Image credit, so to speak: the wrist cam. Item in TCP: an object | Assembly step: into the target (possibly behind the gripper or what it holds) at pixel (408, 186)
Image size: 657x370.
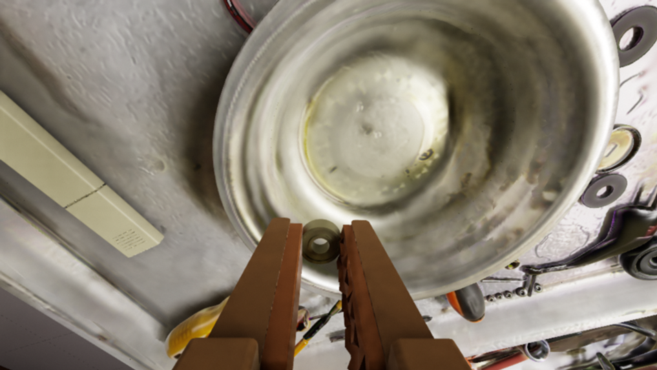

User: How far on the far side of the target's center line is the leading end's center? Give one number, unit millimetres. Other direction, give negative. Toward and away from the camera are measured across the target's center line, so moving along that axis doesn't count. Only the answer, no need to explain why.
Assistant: -17.2

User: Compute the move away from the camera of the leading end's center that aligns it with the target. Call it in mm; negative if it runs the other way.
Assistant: 17.2

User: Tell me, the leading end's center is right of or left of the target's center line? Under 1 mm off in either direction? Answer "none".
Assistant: left

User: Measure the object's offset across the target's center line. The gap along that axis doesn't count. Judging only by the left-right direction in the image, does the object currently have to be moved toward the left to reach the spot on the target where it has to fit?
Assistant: No

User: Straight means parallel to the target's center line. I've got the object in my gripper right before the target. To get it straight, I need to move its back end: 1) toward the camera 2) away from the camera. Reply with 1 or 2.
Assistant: 2
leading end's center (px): [320, 237]
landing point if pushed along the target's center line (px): [319, 171]
